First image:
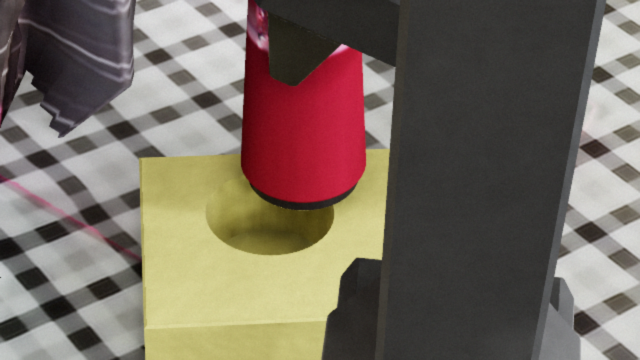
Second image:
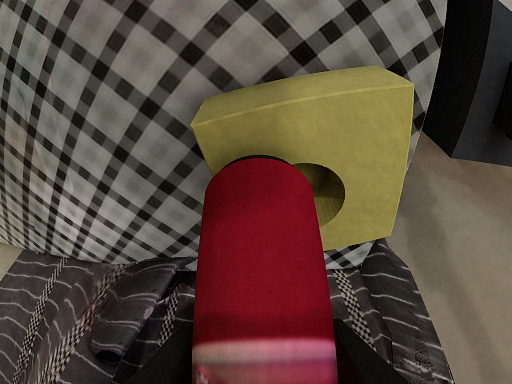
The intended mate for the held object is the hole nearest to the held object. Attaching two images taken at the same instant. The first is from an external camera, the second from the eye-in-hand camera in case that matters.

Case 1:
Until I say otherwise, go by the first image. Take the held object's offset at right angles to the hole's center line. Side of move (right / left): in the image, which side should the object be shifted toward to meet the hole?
Left
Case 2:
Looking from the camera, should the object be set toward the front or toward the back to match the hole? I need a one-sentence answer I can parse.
It should be set toward the front.
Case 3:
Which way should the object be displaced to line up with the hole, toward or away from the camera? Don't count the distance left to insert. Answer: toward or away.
toward
